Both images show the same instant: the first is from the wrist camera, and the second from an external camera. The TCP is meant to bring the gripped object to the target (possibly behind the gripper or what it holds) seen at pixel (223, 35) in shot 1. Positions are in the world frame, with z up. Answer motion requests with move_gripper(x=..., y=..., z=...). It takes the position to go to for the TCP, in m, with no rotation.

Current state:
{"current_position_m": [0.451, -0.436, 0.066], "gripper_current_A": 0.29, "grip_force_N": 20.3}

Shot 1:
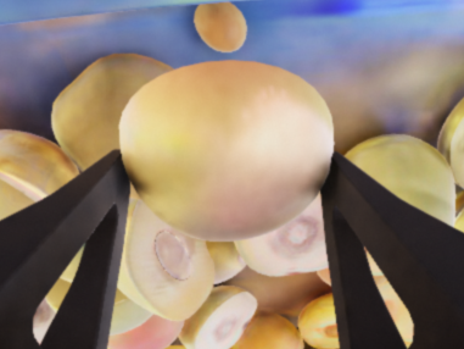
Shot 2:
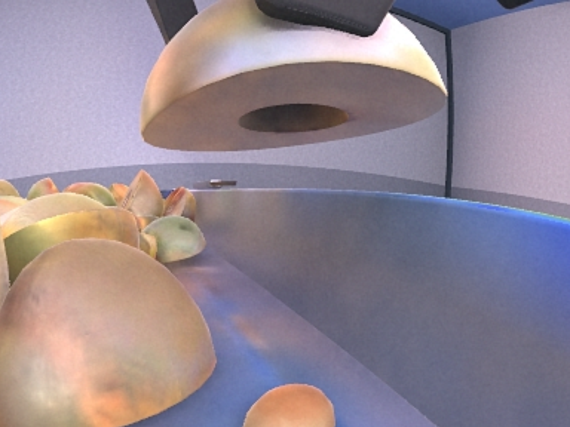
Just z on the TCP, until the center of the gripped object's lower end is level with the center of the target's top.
move_gripper(x=0.451, y=-0.436, z=0.013)
